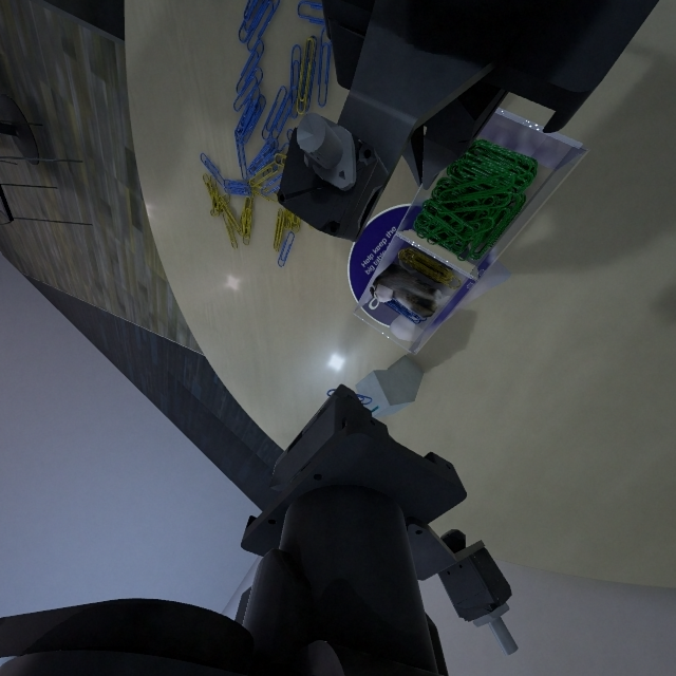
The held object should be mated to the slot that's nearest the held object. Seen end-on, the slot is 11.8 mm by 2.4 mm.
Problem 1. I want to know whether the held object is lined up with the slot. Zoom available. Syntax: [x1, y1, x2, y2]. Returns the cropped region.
[320, 340, 430, 450]
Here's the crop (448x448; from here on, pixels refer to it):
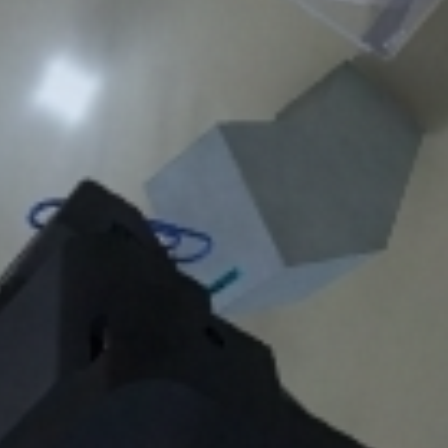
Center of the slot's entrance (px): [222, 282]
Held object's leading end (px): [206, 253]
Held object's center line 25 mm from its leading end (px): [126, 232]
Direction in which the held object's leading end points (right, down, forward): [0.77, 0.33, 0.55]
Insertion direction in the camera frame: [0.77, 0.07, 0.63]
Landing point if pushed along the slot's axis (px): [231, 249]
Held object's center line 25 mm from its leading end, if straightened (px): [127, 264]

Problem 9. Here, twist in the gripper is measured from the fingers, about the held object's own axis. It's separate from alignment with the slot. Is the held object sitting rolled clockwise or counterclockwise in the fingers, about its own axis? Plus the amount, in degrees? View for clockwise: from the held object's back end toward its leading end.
Hard to tell from this view: somewhere between 20.0° clockwise and 10.0° counterclockwise. I'd look again from closer, or from another side.

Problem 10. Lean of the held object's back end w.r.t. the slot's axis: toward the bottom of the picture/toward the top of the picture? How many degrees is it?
15.6° up

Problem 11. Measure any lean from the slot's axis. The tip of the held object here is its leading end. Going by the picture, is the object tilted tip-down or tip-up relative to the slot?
tip-down

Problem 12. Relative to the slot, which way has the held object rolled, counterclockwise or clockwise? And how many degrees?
Unclear from this view: somewhere between 15.0° clockwise and 15.0° counterclockwise. A closer look or another angle would help.
